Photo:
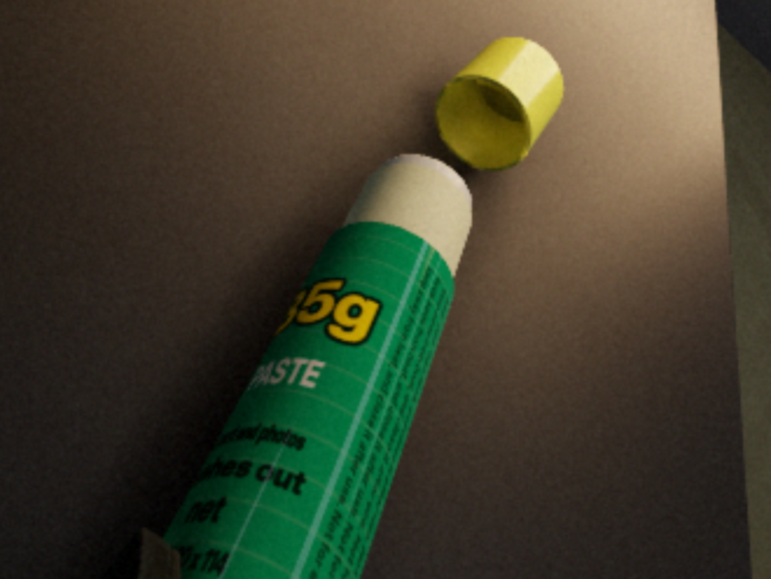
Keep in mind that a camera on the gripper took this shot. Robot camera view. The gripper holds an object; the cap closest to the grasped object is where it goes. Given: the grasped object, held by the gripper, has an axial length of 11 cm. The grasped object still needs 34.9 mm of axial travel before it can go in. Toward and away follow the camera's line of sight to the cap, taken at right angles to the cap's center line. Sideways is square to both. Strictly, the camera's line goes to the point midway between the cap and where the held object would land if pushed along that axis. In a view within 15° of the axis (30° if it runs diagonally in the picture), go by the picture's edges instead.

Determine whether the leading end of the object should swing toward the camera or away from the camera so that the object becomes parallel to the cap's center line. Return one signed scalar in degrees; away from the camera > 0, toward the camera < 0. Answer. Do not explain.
1
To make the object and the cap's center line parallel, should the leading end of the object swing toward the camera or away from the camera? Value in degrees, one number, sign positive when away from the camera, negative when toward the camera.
1
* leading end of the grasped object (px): [423, 193]
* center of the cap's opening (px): [481, 124]
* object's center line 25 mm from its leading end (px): [387, 275]
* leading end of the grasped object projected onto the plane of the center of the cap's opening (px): [481, 125]
